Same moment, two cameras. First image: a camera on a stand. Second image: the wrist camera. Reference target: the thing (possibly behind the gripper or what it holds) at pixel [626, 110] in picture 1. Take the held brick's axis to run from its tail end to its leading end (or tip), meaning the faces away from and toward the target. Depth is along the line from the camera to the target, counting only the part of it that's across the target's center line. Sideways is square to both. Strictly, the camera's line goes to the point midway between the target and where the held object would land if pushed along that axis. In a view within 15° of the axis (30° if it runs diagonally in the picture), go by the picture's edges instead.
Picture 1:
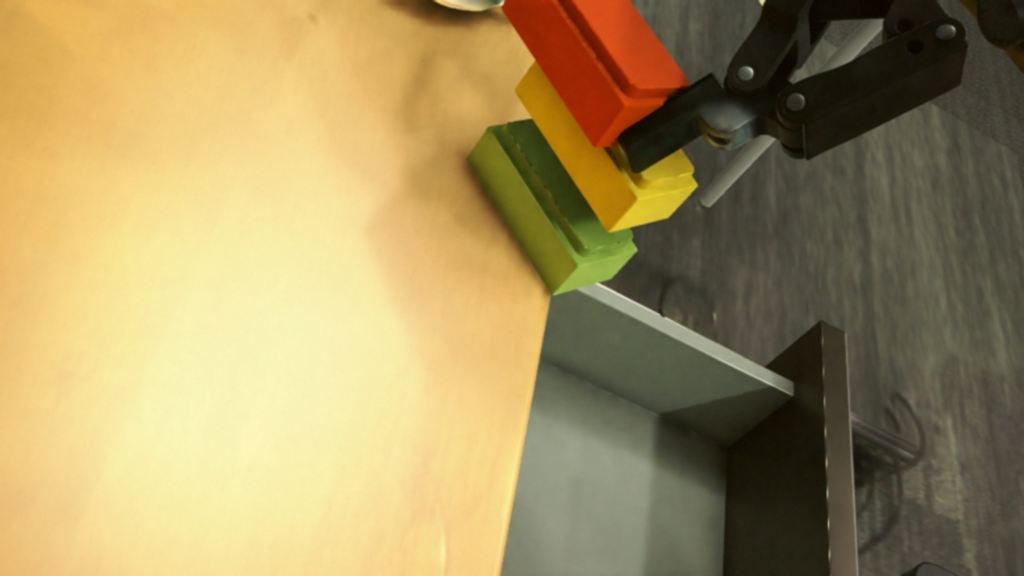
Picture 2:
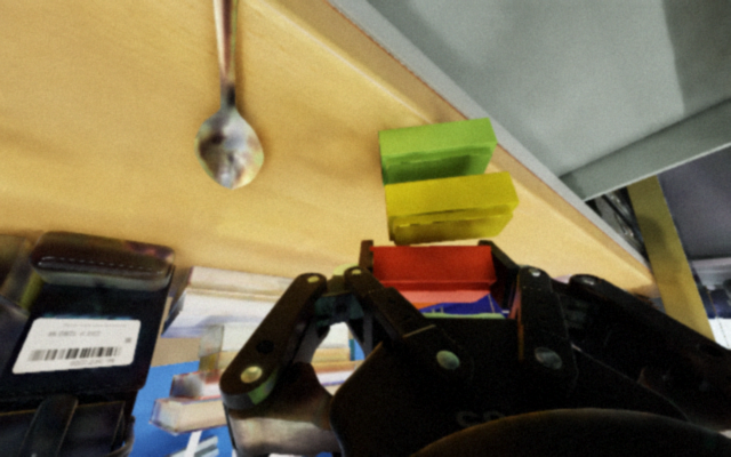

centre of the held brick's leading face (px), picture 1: (581, 75)
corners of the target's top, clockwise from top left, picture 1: (554, 48), (607, 43), (698, 172), (647, 183)
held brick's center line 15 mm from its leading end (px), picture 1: (603, 41)
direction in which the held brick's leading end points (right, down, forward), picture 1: [-0.45, 0.61, 0.66]
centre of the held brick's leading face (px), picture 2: (424, 256)
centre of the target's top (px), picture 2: (449, 232)
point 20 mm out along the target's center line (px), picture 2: (457, 268)
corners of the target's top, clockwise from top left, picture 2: (394, 226), (516, 214), (497, 237), (394, 247)
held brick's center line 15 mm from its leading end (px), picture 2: (427, 281)
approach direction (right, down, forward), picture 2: [-0.06, -0.90, 0.44]
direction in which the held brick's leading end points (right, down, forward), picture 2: [0.00, -0.89, 0.45]
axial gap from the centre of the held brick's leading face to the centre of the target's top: 5.9 mm
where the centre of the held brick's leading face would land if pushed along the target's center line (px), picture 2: (423, 246)
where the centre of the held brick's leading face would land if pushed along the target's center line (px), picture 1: (572, 87)
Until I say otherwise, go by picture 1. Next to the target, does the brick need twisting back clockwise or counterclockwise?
counterclockwise
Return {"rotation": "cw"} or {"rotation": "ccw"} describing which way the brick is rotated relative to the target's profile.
{"rotation": "cw"}
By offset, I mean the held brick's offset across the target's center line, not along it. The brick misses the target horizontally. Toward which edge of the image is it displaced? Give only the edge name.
left
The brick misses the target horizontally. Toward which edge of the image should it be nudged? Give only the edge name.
right
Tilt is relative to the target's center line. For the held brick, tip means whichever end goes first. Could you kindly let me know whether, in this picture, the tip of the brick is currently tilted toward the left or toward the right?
The tip is tilted toward the right.
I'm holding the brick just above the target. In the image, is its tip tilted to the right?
Yes
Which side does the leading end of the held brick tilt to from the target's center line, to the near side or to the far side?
near side
